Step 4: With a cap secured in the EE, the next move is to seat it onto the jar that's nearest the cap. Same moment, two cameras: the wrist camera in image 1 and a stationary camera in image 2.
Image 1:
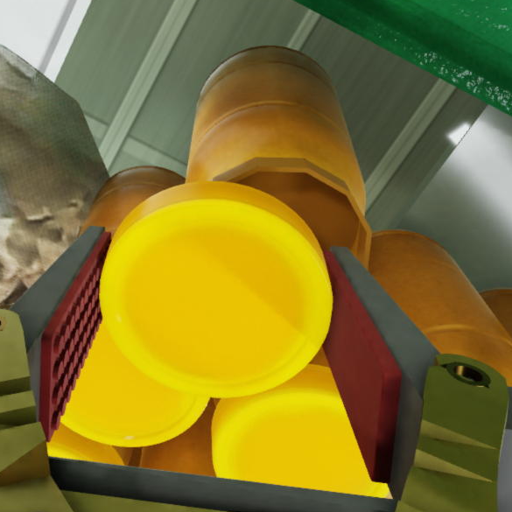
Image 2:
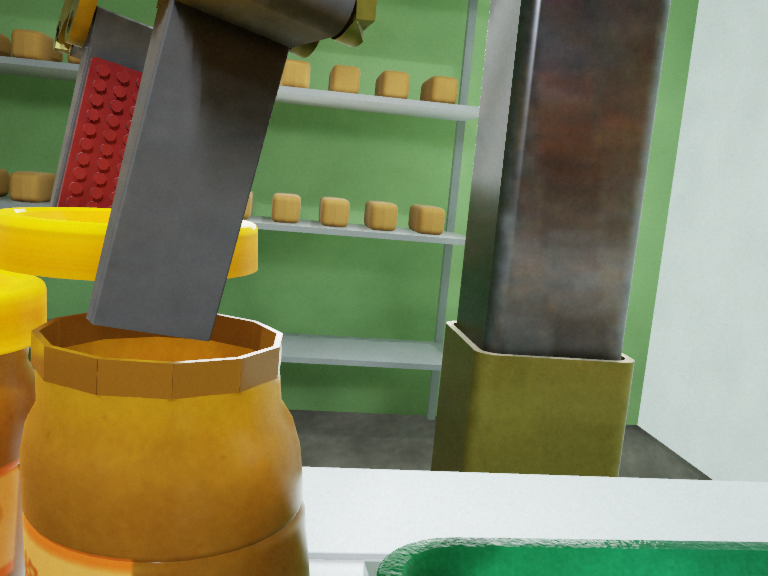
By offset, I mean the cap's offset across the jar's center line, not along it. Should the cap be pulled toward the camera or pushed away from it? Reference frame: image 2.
pulled
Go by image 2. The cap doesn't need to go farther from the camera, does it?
No, it doesn't.
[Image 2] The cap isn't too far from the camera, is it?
Yes, it is.
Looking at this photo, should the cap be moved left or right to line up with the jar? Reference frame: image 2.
It should be moved right.
